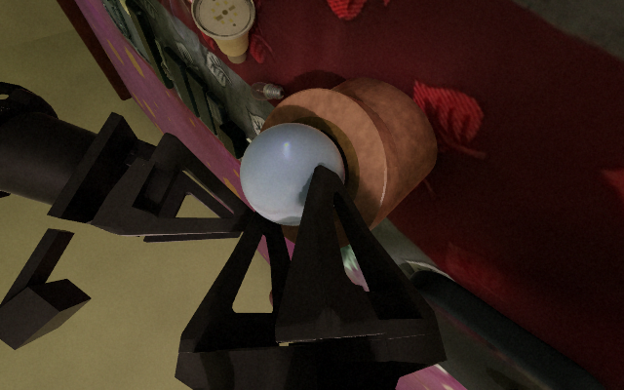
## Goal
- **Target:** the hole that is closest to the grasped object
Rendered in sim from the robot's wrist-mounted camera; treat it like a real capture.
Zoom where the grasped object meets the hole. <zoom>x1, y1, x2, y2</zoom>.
<zoom>210, 90, 400, 280</zoom>
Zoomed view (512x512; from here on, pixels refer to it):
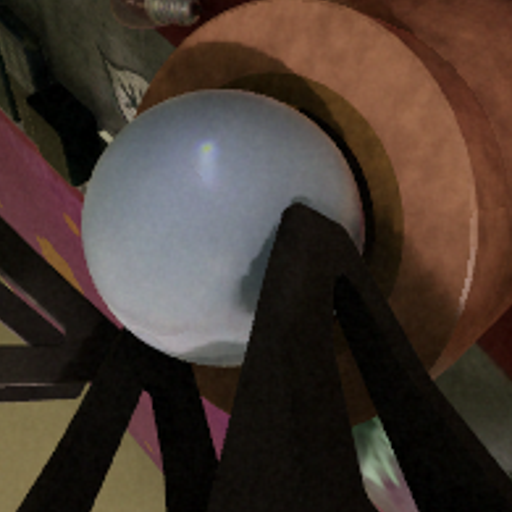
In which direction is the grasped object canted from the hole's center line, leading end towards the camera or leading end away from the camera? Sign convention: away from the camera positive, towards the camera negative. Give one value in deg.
0
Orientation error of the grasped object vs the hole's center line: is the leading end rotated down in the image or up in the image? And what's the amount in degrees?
up, 1°
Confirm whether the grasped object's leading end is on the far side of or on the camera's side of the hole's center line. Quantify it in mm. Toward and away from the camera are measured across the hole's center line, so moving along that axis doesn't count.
camera's side, 5.6 mm
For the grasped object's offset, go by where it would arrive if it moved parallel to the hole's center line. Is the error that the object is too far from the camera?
No
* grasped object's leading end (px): [257, 224]
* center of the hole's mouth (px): [263, 225]
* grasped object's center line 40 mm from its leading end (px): [129, 243]
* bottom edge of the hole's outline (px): [276, 346]
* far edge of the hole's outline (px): [174, 234]
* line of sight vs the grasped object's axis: 37°
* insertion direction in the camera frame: [0.58, -0.13, 0.81]
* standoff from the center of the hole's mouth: 10.0 mm
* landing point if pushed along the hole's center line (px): [281, 222]
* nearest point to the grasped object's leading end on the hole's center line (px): [239, 228]
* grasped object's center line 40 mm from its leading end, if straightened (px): [130, 238]
